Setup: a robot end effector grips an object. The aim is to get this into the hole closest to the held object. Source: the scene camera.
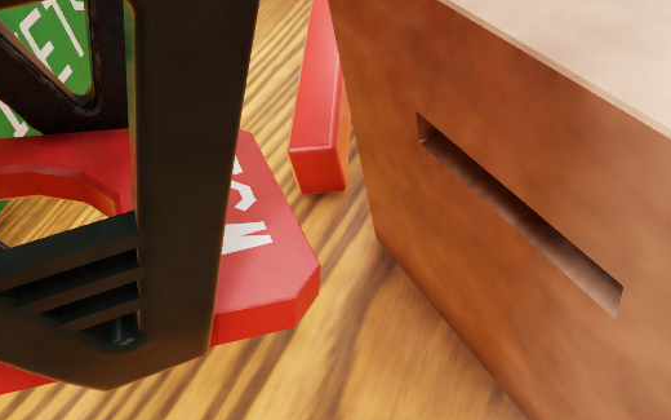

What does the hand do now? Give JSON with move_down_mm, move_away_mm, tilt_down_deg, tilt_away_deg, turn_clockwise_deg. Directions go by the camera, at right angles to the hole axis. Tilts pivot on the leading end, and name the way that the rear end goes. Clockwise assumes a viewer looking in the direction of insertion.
{"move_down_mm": 16.6, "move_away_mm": -18.9, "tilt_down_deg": 16, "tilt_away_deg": 7, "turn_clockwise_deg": 0}
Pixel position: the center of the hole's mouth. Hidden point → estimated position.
(501, 200)
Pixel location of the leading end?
(281, 204)
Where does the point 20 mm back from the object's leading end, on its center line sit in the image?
(169, 220)
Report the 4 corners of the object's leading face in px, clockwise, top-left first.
(250, 128), (324, 270), (321, 301), (250, 157)
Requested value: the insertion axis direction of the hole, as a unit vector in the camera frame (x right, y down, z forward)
[0.85, -0.43, 0.29]
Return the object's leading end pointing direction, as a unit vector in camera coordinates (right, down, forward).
[0.89, -0.17, 0.41]
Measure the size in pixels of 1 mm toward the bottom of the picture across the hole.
5.6
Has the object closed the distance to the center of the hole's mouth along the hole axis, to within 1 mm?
no
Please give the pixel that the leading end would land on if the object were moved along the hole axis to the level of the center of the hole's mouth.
(426, 139)
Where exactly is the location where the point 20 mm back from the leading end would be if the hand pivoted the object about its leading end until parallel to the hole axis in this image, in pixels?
(180, 251)
